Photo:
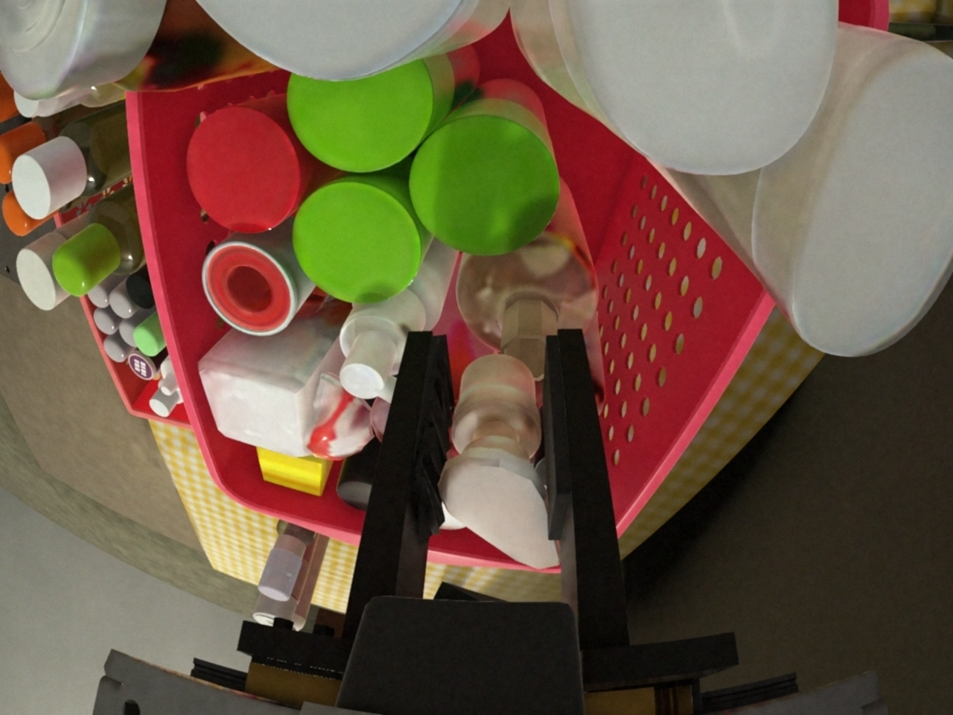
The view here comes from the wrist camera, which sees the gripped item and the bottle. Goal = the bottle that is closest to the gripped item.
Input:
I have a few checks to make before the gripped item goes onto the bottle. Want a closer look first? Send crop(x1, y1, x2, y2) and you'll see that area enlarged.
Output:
crop(360, 310, 630, 580)
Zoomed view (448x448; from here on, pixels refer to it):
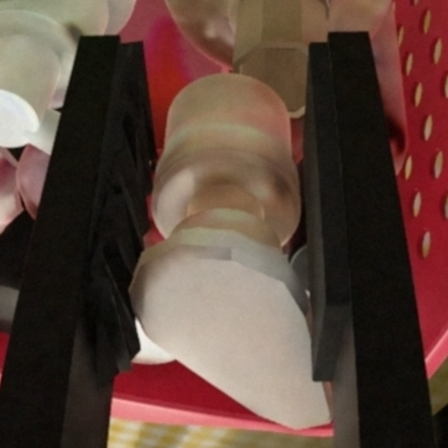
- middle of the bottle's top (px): (280, 81)
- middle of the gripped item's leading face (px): (228, 126)
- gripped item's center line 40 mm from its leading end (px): (216, 272)
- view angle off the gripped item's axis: 34.2°
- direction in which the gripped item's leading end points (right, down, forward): [0.08, -0.51, 0.86]
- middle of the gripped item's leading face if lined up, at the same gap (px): (279, 107)
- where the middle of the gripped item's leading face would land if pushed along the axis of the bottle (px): (231, 100)
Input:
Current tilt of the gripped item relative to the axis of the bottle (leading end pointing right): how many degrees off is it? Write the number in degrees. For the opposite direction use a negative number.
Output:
-0.8
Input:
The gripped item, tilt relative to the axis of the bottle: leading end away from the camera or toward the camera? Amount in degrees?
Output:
away, 7.6°
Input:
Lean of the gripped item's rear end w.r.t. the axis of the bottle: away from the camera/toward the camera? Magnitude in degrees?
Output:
toward, 7.6°
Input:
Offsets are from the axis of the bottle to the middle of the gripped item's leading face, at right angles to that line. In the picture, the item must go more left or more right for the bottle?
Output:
More right
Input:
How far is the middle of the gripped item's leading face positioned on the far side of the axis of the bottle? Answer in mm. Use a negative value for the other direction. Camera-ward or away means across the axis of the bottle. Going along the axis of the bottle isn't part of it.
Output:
+6
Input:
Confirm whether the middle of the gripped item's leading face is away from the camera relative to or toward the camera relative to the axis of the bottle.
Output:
away
